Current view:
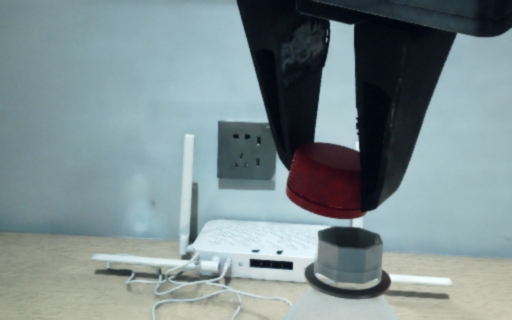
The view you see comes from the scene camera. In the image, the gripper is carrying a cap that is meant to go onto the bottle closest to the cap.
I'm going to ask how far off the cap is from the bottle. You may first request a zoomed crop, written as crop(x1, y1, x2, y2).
crop(230, 90, 430, 290)
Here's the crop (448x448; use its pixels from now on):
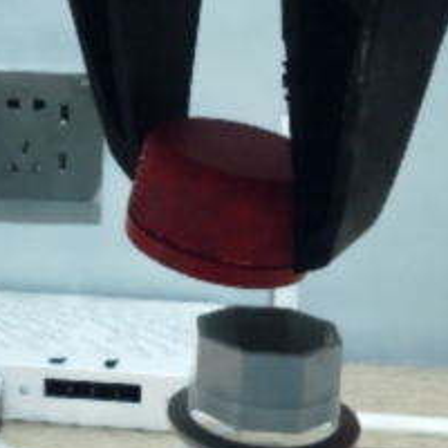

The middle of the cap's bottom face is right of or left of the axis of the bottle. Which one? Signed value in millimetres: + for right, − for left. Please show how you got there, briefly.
Lower end at [216, 242], bottle at [268, 328]
Gap along the axis ≈ 16.6 mm
Pushed straight on, it lands at [211, 339]
Its miss has a component of 56.2 px left
Scale that way ≈ 6.02 px/mm
Offset = 56.2 / 6.02 = 9.3 mm
So: -9.3

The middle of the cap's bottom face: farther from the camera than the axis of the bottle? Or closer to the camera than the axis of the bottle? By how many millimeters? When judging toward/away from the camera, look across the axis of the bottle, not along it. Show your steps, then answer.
Lower end at [216, 242], bottle at [268, 328]
Gap along the axis ≈ 16.6 mm
Pushed straight on, it lands at [211, 339]
Its miss has a component of 15.4 px closer to the camera
Scale that way ≈ 2.07 px/mm
Offset = 15.4 / 2.07 = 7.4 mm
So: Closer, 7.4 mm

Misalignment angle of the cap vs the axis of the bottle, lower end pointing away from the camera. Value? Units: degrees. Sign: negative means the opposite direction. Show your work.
If it were straight, the cap would be seen about 74° from end-on
It's seen about 67° from end-on
Its tail end leans 74 - 67 = 7° closer to the camera, so its lower end points farther from the camera
So: 7

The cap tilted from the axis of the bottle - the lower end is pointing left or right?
Left

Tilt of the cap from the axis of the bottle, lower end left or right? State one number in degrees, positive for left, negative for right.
10
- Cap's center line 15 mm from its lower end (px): [237, 158]
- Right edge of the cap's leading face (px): [310, 265]
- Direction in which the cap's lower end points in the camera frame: [-0.17, 0.92, 0.35]
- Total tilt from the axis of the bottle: 13 deg
